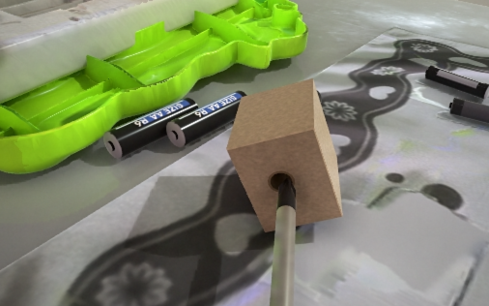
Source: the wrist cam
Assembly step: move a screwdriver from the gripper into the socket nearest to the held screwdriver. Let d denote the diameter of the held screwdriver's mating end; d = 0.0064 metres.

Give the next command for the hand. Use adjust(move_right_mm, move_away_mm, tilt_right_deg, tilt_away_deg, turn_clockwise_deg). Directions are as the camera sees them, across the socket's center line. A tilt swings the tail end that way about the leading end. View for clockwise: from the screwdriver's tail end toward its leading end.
adjust(-2.2, 1.7, -1, 0, 0)
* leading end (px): (287, 179)
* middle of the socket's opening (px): (281, 181)
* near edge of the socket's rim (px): (281, 172)
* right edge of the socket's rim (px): (292, 182)
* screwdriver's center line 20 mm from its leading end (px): (285, 219)
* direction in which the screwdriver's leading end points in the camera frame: [0.01, -0.53, 0.85]
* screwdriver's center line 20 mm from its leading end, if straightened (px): (285, 219)
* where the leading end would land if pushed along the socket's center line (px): (287, 178)
